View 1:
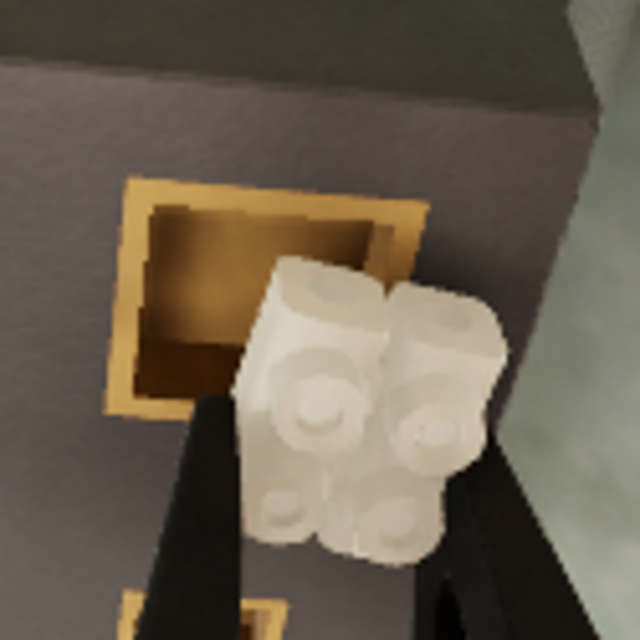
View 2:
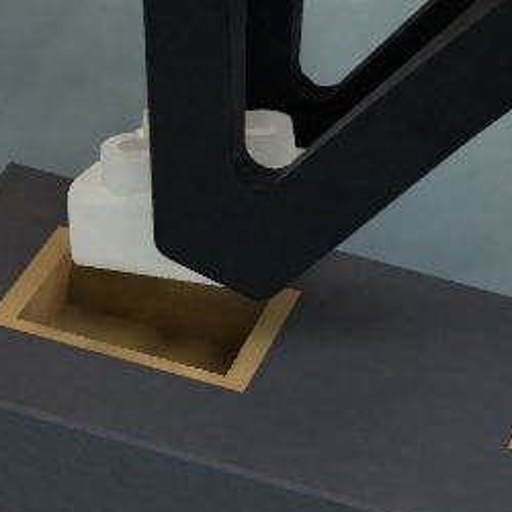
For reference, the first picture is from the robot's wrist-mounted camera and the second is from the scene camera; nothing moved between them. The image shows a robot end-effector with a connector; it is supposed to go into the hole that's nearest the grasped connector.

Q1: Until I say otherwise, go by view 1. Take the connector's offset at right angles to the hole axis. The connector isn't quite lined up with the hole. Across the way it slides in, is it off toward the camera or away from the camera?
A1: away

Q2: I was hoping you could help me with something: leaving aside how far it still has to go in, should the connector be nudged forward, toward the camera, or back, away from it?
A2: forward

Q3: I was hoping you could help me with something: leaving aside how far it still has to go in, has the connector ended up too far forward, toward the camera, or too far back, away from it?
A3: back

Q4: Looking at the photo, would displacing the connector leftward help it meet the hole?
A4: Yes

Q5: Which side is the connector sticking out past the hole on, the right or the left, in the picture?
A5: right

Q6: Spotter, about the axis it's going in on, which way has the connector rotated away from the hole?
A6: Clockwise

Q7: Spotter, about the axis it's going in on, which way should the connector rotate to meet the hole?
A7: Counterclockwise

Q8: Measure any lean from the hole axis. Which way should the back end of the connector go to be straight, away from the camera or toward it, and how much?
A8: Away from the camera, 12 degrees.

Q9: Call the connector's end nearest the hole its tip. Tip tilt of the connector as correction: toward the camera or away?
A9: As correction, the tip should be tilted 12° toward the camera.

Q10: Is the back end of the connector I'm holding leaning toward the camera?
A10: Yes.

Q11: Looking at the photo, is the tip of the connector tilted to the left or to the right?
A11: To the left.

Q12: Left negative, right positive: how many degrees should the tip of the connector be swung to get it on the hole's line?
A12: 2°

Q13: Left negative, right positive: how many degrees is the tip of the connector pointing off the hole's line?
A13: -2°
